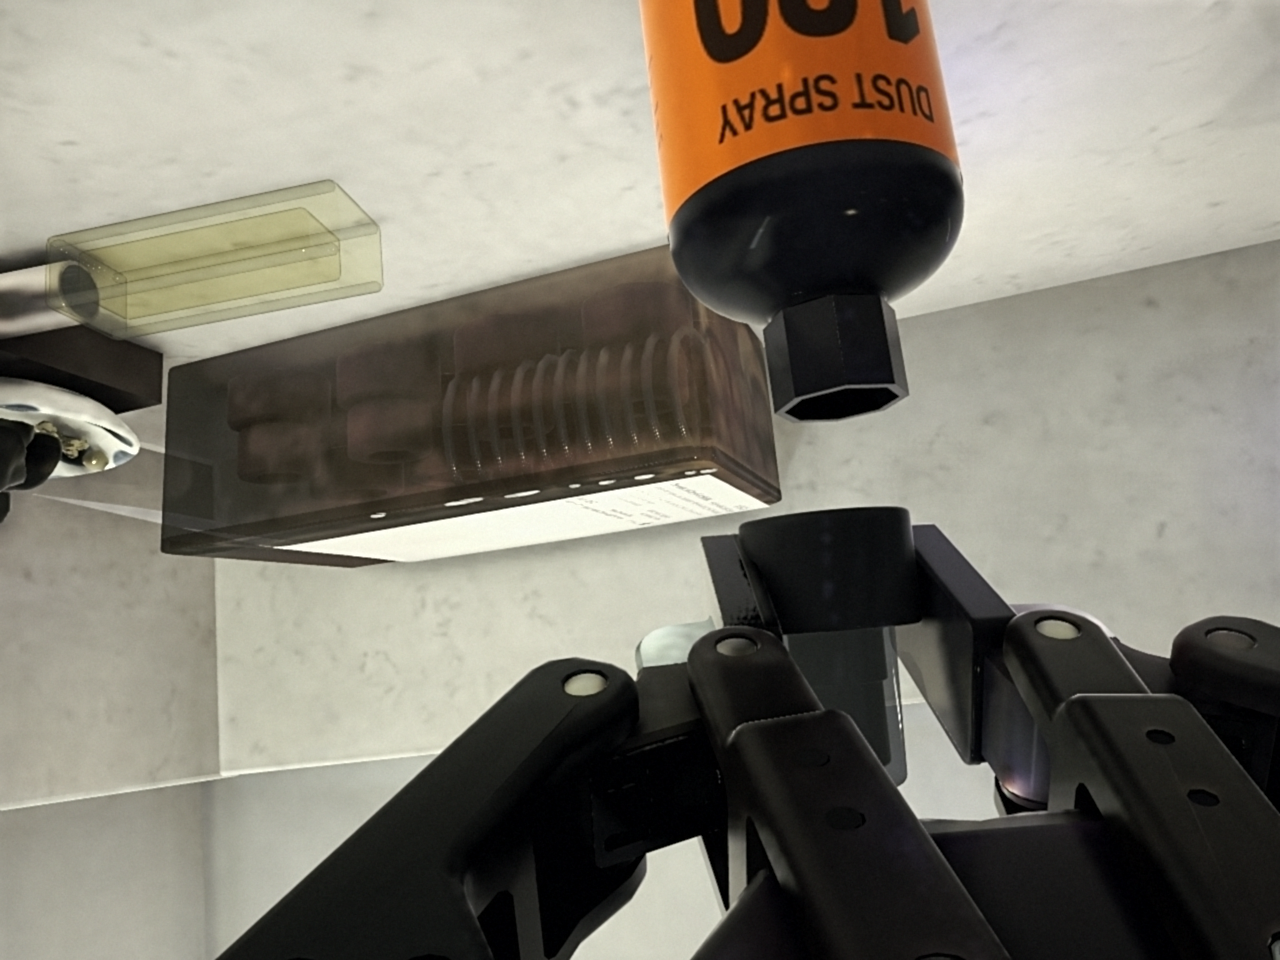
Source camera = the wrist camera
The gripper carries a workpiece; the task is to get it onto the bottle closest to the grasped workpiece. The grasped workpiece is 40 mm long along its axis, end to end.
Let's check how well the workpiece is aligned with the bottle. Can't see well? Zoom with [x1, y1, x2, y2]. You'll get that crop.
[520, 350, 1040, 870]
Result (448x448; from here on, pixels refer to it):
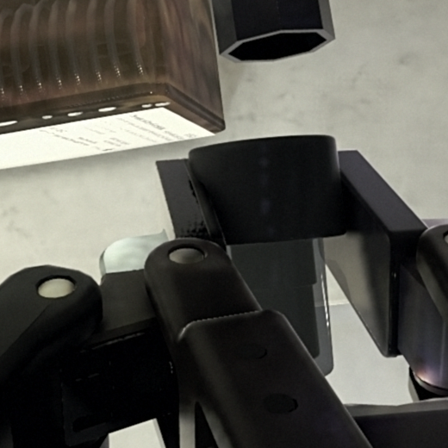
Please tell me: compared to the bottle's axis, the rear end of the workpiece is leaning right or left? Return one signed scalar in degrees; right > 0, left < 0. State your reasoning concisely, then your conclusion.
Leading end at (260, 143)
20 mm back along its center line: (272, 257)
If it were straight, that would be at (277, 256)
The difference has a component of 5.1 px left
At about 5.83 px/mm, that's 5.1 / 5.83 = 0.9 mm
Its rear end leans asin(0.9 / 20) = 3° that way, so its leading end points right
Answer: -3
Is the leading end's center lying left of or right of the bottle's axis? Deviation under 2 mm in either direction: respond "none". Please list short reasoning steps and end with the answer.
Leading end at (260, 143), bottle at (276, 47)
Gap along the axis ≈ 17.1 mm
Pushed straight on, it lands at (246, 51)
Its miss has a component of 30.0 px left
Scale that way ≈ 5.61 px/mm
Offset = 30.0 / 5.61 = 5.3 mm
Answer: Left
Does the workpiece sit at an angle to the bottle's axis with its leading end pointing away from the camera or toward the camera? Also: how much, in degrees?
Toward, 4 deg
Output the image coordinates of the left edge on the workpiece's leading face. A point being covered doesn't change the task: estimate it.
(187, 150)
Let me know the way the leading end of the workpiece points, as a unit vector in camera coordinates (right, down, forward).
[-0.08, -0.99, 0.13]
